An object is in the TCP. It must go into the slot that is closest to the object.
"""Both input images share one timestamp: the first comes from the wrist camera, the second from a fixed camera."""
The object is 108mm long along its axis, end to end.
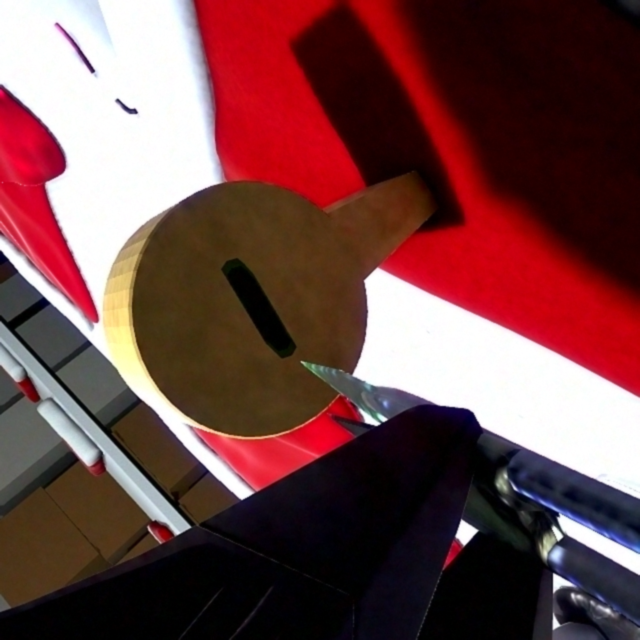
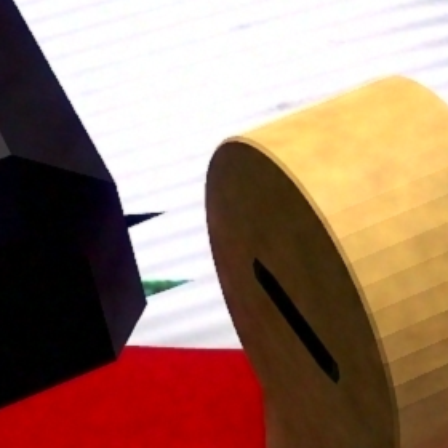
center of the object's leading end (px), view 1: [313, 387]
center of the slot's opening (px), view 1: [259, 309]
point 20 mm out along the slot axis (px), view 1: [301, 305]
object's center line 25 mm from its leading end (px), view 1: [371, 419]
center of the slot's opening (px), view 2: [295, 319]
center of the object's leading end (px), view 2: [183, 244]
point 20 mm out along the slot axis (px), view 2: [174, 370]
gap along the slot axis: 8.4 mm
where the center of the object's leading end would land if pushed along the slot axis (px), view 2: [233, 224]
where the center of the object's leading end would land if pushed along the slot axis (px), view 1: [295, 385]

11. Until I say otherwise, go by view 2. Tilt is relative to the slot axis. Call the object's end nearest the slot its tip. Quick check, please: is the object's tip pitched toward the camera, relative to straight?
No

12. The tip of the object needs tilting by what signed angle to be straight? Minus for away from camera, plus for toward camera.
+2°

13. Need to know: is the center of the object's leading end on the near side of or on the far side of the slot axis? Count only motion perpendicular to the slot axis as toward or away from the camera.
far side

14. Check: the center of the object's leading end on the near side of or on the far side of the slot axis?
far side

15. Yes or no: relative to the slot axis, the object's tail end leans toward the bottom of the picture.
no

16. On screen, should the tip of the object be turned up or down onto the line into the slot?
up

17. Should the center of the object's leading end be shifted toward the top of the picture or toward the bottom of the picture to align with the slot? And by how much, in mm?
16.5 mm down

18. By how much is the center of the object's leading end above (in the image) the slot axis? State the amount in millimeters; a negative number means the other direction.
+16.5

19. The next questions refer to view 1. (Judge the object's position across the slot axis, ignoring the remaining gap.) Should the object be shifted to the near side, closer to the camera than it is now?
Yes

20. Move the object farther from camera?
No
